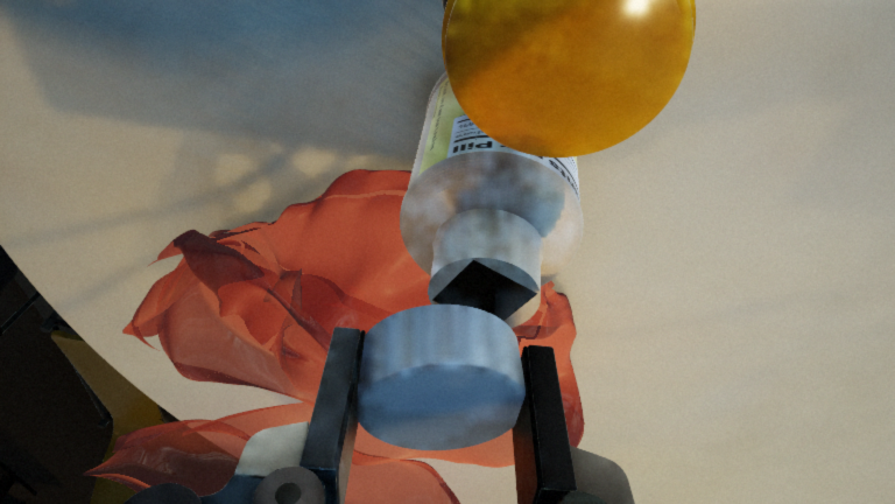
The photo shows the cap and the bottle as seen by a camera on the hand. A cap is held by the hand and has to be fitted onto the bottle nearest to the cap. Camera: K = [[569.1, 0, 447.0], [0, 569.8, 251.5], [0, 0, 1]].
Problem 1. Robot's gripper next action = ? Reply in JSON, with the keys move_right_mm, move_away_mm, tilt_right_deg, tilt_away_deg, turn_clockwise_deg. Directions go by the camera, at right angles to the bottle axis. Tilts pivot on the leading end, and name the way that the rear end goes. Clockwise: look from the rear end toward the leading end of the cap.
{"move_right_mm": 9.8, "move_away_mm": 1.5, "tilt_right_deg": -10, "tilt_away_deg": 1, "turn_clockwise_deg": 0}
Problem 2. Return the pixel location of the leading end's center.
(439, 355)
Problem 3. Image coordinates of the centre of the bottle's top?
(483, 296)
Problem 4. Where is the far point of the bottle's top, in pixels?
(478, 330)
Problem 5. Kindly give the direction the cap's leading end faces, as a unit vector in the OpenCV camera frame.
[-0.06, -0.71, 0.70]
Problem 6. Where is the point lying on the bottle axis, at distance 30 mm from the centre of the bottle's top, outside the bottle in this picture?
(475, 393)
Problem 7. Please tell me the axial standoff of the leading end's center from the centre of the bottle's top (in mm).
21.7 mm
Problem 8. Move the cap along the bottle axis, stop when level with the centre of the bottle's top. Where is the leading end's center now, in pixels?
(448, 288)
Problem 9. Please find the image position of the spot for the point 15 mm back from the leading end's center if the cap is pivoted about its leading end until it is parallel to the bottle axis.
(430, 409)
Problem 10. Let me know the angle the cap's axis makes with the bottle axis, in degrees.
10 degrees
